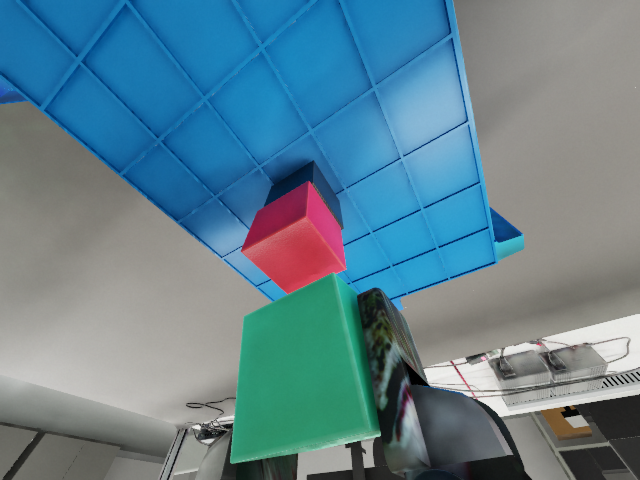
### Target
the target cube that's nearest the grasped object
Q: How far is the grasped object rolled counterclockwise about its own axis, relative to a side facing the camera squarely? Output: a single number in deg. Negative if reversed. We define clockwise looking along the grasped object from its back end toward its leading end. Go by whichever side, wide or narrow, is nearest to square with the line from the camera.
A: 30
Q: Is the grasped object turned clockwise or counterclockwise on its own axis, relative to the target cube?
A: counterclockwise
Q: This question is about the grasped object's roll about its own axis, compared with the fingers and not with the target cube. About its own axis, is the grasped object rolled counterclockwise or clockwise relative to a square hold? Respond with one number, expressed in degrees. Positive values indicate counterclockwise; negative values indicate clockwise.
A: -1
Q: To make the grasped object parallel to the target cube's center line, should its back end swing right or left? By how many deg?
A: left, 9 degrees
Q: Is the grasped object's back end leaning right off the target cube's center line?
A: yes
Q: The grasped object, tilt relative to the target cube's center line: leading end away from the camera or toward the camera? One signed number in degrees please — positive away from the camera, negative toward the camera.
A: -8
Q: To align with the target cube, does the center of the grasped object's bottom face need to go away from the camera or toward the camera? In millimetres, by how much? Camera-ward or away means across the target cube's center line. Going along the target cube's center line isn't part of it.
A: away, 1 mm
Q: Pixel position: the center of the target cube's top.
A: [295, 261]
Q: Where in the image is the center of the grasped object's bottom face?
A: [315, 313]
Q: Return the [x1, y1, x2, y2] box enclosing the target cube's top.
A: [239, 215, 347, 295]
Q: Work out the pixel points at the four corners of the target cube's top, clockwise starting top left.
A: [239, 251], [306, 215], [347, 269], [287, 295]
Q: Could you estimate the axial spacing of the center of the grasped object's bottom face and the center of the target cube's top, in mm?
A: 28 mm
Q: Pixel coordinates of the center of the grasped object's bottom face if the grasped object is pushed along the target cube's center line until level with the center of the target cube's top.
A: [316, 259]
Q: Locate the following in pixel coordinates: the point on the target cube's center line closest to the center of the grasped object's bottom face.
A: [289, 314]
